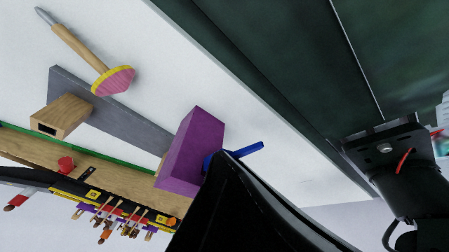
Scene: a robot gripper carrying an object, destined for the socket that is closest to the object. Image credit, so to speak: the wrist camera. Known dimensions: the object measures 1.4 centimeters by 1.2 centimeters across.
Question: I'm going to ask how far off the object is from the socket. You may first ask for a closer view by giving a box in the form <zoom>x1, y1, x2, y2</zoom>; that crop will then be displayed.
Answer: <zoom>170, 120, 270, 220</zoom>
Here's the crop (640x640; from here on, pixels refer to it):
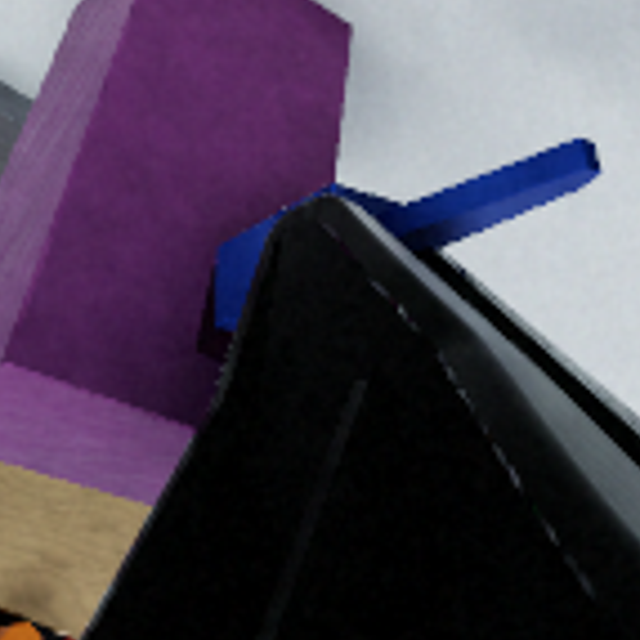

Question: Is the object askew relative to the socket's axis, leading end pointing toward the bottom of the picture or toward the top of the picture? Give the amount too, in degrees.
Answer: 1 deg up

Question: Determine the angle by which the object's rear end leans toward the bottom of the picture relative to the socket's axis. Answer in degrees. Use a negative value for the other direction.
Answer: 1

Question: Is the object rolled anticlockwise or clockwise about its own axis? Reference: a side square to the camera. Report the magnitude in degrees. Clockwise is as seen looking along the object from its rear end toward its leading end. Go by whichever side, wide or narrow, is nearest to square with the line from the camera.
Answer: 29 deg clockwise

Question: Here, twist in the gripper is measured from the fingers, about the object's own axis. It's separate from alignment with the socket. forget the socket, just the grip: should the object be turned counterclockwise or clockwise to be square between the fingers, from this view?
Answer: clockwise

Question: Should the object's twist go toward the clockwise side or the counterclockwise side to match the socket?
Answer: clockwise
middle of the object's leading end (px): [254, 293]
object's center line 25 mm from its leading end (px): [366, 240]
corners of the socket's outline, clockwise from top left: [214, 259], [297, 297], [285, 387], [194, 351]
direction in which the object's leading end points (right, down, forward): [-0.65, 0.46, 0.61]
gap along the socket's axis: 4 mm
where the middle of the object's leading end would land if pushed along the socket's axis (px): [239, 300]
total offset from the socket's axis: 4 mm
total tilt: 1 deg
